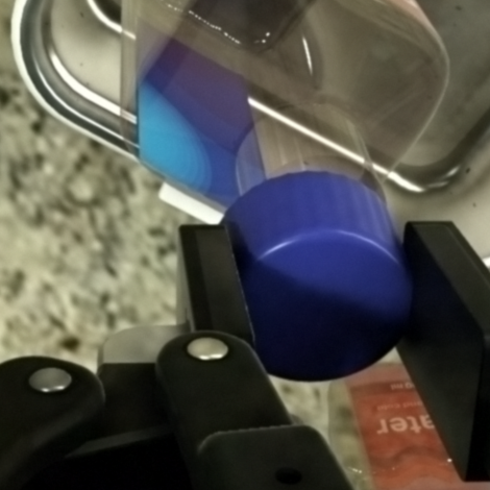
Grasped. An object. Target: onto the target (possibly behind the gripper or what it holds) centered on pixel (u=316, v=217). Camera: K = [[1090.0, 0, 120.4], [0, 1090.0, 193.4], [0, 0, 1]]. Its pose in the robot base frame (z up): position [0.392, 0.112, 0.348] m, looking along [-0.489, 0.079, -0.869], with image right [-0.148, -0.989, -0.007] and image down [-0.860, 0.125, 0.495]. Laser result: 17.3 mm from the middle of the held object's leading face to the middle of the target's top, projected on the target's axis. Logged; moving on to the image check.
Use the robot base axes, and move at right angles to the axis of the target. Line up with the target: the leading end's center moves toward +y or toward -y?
-y

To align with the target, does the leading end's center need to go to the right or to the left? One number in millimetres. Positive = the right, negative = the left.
4

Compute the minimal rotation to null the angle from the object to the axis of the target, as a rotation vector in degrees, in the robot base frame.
[0, 2, 0]

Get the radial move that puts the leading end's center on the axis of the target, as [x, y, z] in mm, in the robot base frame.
[-4.7, -4.5, 0.0]

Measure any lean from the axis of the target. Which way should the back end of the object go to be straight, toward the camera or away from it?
Toward the camera, by 2°.

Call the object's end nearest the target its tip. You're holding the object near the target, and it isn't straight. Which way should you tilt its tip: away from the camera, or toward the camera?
away

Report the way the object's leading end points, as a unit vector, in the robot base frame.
[0.03, 0.01, -1.00]

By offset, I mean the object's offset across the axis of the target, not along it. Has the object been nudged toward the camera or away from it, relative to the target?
Toward it
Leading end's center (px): (303, 250)
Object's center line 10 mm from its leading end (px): (312, 286)
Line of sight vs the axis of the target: 32°
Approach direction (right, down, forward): [0.01, -0.50, 0.87]
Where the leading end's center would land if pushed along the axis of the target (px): (290, 198)
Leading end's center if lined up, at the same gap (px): (332, 271)
